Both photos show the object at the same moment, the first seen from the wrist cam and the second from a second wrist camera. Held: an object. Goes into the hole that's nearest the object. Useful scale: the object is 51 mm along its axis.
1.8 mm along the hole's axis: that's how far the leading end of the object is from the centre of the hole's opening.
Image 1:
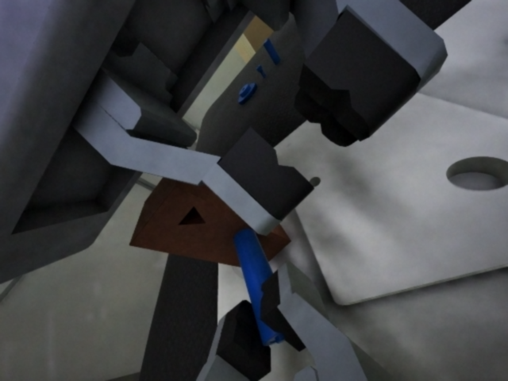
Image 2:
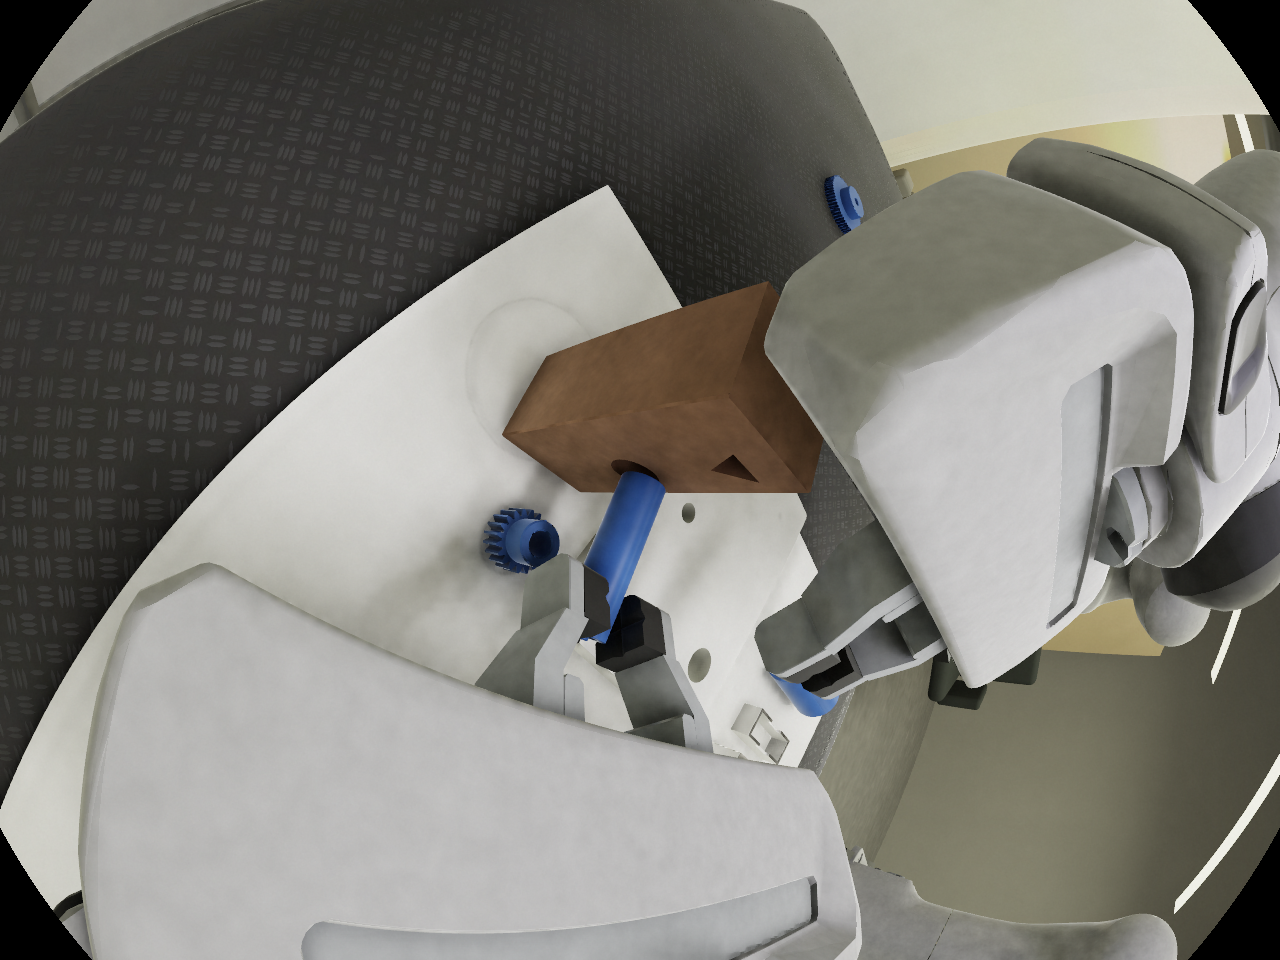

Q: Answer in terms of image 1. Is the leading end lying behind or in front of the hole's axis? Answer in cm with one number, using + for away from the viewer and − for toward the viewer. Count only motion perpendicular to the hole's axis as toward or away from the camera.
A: -0.4
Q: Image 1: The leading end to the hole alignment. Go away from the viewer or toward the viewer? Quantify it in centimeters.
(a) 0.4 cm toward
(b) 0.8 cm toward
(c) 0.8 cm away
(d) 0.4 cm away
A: d
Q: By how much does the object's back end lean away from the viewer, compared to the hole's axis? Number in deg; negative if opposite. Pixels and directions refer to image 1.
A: -1
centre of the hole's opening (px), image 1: (244, 237)
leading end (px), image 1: (244, 236)
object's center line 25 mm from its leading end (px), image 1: (258, 273)
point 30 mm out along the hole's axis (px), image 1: (262, 283)
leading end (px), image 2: (644, 481)
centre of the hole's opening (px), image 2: (634, 473)
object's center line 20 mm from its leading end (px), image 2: (620, 540)
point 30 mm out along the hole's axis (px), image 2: (597, 561)
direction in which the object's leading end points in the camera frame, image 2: [0.36, -0.86, 0.37]
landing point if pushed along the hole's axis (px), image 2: (646, 476)
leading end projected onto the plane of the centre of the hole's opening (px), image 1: (243, 234)
